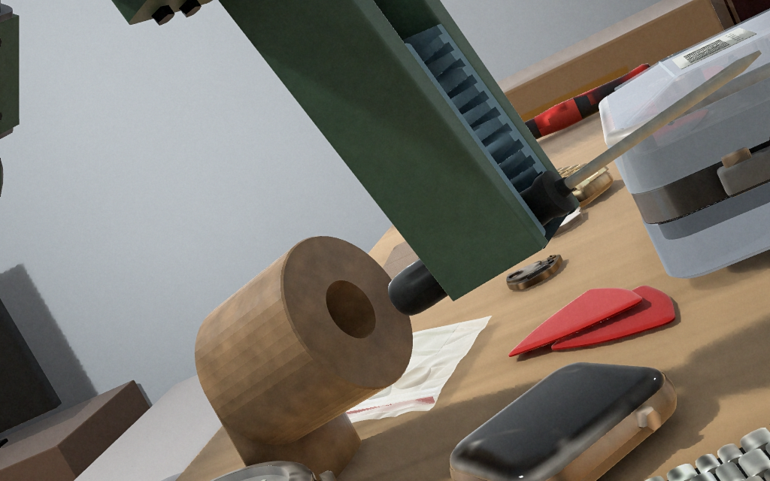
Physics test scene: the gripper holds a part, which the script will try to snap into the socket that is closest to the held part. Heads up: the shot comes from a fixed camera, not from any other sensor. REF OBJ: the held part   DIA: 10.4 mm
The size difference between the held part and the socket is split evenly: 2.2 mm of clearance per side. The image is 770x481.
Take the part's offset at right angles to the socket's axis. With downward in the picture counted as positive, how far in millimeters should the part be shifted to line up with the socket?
-4.5 mm

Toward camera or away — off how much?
3.7 mm away from the camera.

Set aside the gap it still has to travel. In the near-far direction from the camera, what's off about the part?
It's too far from the camera.

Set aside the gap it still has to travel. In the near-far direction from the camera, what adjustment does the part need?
Move it nearer the camera.
